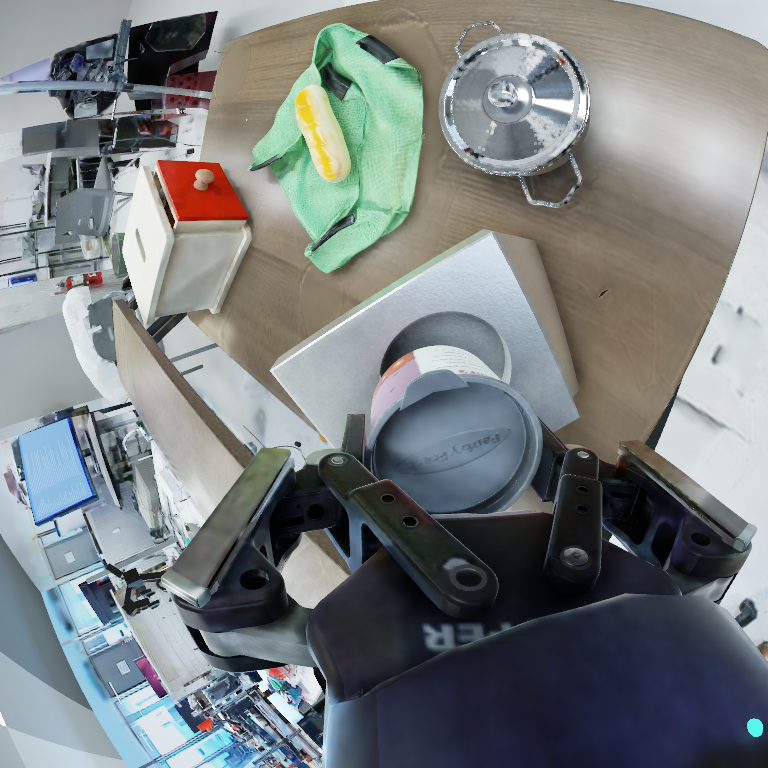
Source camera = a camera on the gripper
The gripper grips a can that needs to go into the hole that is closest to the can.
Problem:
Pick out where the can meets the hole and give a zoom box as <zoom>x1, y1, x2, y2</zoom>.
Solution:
<zoom>300, 250, 620, 570</zoom>
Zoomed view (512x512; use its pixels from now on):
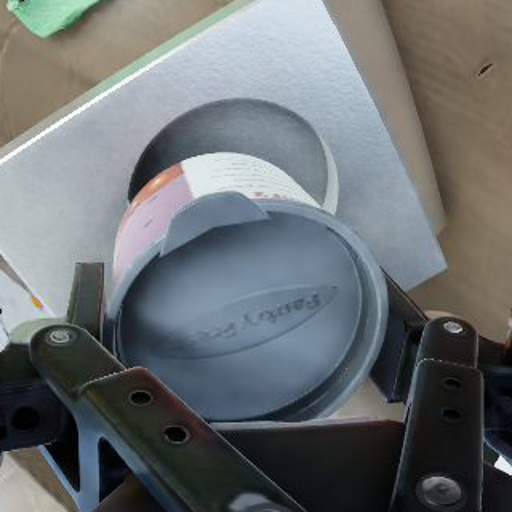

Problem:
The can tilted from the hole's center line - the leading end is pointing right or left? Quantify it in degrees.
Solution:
3 deg left

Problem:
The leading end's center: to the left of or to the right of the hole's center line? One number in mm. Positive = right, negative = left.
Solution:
-9.2

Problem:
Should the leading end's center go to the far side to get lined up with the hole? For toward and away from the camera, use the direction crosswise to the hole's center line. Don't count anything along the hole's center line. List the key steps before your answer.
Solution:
Leading end at (217, 251), hole at (235, 203)
Gap along the axis ≈ 7.7 mm
Pushed straight in, it lands at (214, 239)
Its miss has a component of 28.9 px to the far side
Scale that way ≈ 2.92 px/mm
Offset = 28.9 / 2.92 = 9.9 mm
So: no

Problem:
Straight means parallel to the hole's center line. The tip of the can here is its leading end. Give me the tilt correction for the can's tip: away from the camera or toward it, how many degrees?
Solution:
Toward the camera, 4°

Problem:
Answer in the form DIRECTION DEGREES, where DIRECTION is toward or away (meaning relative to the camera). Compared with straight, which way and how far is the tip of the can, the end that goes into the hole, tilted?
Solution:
away 4
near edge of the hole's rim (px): (206, 102)
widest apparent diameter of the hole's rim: 214 px
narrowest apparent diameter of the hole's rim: 192 px
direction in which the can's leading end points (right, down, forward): [-0.03, -0.35, 0.94]
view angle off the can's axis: 25 deg
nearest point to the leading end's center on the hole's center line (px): (239, 213)
